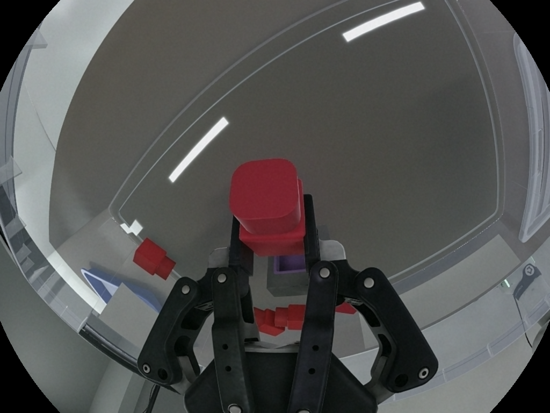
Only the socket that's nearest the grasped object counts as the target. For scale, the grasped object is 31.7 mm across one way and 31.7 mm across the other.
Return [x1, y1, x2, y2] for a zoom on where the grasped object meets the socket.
[180, 140, 400, 360]
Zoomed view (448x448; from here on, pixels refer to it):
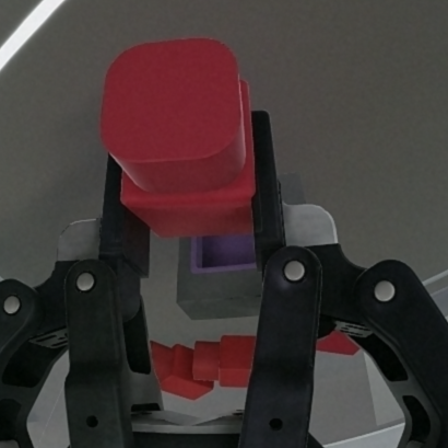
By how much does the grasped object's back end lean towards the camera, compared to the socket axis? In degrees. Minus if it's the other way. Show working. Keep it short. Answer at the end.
Leading end at (205, 187)
50 mm back along its center line: (175, 113)
If it were straight, that would be at (159, 69)
The difference has a component of 39.8 px closer to the camera
At about 2.85 px/mm, that's 39.8 / 2.85 = 14.0 mm
Its back end leans asin(14.0 / 50) = 16° that way, so its leading end points farther from the camera
Answer: 16
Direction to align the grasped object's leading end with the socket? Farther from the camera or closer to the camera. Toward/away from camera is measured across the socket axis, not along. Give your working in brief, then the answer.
Leading end at (205, 187), socket at (234, 229)
Gap along the axis ≈ 45.9 mm
Pushed straight in, it lands at (230, 248)
Its miss has a component of 16.8 px closer to the camera
Scale that way ≈ 2.1 px/mm
Offset = 16.8 / 2.1 = 8.0 mm
Answer: farther
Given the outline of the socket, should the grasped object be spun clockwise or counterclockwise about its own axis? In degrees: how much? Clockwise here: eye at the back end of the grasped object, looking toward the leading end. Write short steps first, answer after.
Across its leading end, its midline runs from (157, 190) to (255, 184)
Matched to the socket, that would run from (157, 191) to (255, 183)
So it's rolled about 2° clockwise
Answer: counterclockwise, 2°
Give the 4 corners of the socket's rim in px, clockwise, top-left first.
(197, 200), (270, 191), (277, 260), (195, 268)
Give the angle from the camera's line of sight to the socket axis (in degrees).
29°
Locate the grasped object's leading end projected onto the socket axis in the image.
(212, 164)
